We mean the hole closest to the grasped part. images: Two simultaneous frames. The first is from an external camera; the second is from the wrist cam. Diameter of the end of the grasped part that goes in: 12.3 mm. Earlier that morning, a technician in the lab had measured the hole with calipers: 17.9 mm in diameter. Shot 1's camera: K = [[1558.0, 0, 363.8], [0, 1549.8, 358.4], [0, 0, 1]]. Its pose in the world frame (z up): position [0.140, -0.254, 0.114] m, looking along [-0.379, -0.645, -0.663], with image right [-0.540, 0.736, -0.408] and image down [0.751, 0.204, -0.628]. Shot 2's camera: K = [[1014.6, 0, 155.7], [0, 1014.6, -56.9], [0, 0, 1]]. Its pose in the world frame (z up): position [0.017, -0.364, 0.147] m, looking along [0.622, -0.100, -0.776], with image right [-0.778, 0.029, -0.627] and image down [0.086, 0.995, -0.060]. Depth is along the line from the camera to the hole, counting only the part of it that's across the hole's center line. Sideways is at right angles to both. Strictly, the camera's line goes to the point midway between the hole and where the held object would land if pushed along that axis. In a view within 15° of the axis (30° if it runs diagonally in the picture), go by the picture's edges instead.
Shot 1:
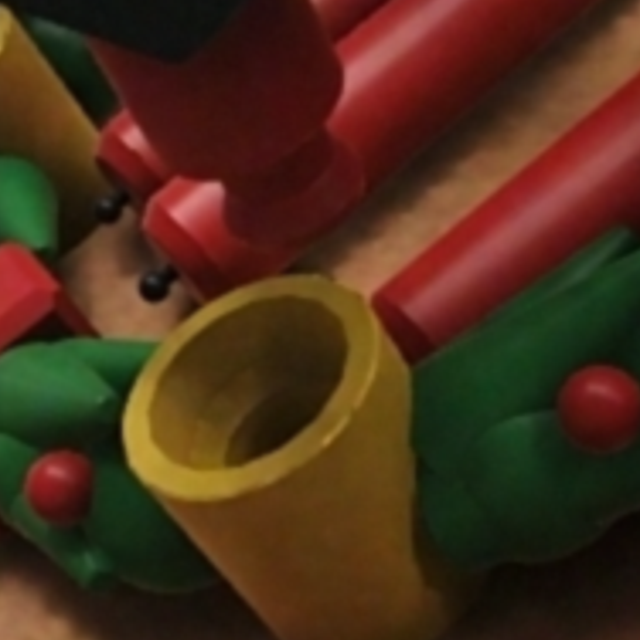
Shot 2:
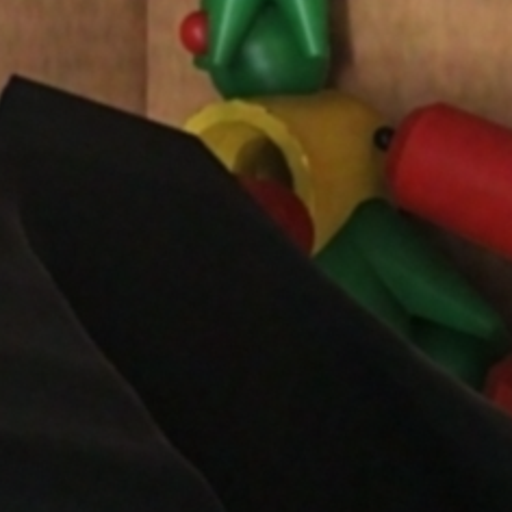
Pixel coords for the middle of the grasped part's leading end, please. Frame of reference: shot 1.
x=301, y=207

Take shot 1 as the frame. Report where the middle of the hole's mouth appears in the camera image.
x=246, y=380

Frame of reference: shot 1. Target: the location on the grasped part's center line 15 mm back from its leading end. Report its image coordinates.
x=221, y=60

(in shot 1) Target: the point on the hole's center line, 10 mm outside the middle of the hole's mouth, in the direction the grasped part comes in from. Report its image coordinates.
x=188, y=302

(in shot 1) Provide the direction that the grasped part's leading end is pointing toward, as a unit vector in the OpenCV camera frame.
[0.37, 0.67, 0.64]

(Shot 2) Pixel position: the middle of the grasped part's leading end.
x=274, y=229

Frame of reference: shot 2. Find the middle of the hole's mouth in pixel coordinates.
x=235, y=189

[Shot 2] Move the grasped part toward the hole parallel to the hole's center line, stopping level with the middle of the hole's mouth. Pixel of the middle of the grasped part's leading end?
x=312, y=217

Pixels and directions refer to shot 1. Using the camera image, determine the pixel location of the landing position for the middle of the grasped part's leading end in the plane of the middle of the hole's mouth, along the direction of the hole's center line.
x=349, y=282

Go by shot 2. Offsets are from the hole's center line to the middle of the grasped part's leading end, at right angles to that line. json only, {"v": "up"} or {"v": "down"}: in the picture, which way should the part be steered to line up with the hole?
{"v": "up"}

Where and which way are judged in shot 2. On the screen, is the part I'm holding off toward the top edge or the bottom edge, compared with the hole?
bottom

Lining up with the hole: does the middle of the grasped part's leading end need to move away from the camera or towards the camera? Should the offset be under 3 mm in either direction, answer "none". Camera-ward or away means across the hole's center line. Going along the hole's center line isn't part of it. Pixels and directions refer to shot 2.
away

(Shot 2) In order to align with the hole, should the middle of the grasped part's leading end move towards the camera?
no

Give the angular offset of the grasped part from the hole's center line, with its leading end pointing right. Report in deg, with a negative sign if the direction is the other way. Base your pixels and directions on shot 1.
-3
